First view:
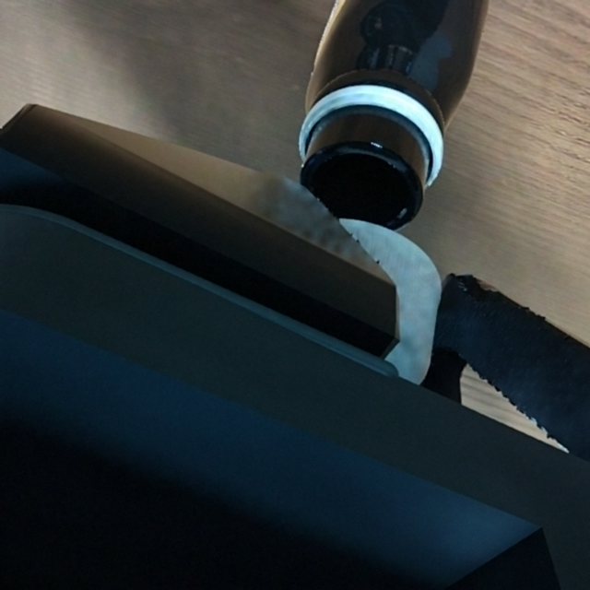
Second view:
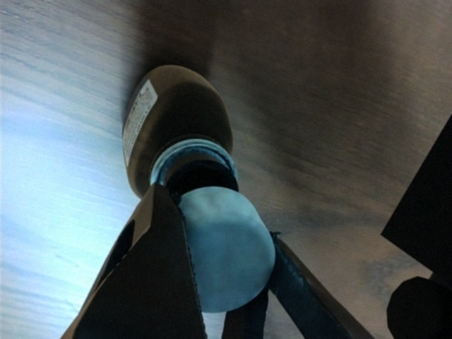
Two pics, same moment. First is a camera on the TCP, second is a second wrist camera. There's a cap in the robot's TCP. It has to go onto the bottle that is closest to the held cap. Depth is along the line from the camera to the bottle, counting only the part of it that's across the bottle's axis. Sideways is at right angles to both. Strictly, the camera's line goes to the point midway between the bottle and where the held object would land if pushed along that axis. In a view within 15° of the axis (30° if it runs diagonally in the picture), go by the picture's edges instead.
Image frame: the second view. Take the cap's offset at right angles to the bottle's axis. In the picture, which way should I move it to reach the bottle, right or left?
right
